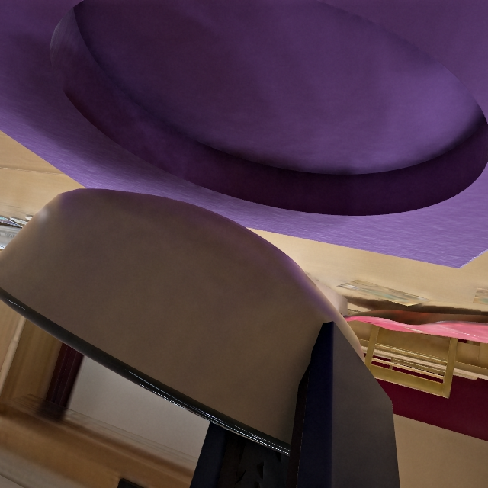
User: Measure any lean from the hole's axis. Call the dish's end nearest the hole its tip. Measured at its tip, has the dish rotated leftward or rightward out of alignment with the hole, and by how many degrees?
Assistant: Rightward, 13.5°

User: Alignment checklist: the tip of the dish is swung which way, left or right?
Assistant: right

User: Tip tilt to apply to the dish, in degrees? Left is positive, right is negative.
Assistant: +13.5°

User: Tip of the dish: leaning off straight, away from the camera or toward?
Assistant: Away

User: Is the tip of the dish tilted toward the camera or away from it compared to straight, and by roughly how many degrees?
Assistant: Away from the camera, 2.2°

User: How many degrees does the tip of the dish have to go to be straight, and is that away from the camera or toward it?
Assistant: 2.2°, toward the camera

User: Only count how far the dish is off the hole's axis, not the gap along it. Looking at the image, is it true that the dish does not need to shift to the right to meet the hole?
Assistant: No

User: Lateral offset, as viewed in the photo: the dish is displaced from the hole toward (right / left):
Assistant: Left

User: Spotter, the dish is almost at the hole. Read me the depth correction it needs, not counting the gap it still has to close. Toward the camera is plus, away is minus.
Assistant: +27 mm

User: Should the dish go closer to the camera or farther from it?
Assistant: Closer
